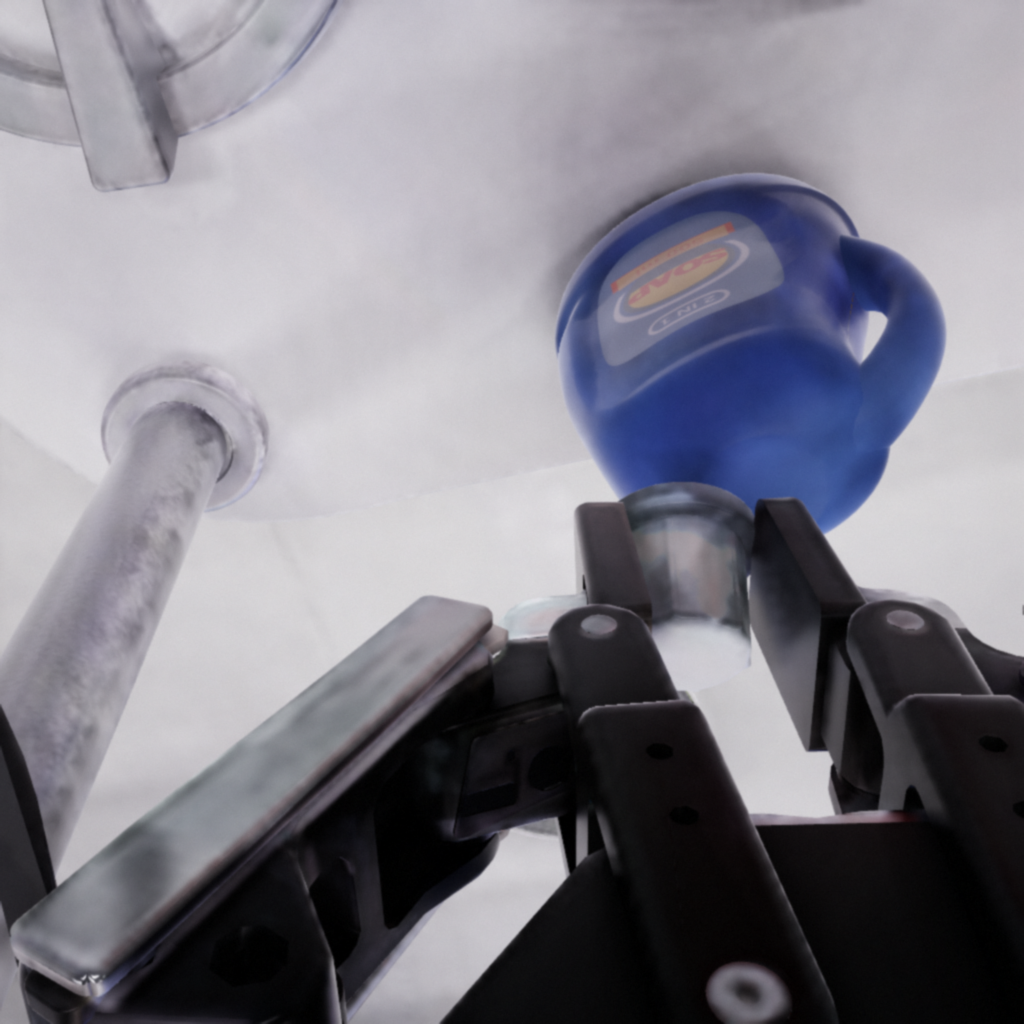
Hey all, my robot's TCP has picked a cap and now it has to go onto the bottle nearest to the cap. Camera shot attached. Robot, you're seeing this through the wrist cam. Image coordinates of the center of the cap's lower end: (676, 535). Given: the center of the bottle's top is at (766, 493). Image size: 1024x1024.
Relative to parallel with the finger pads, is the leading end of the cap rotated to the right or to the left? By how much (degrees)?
Right, 4 degrees

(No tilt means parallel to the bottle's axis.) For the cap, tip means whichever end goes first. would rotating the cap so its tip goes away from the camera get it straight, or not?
yes

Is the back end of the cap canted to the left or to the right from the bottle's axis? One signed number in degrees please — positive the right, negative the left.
-7

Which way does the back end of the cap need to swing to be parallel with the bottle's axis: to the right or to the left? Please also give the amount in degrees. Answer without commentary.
Right, 7 degrees
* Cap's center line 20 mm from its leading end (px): (684, 635)
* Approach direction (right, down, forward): [0.00, -0.53, 0.85]
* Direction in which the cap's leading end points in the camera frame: [0.04, -0.74, 0.67]
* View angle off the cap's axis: 49 degrees
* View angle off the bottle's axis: 34 degrees
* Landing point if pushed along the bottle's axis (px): (667, 494)
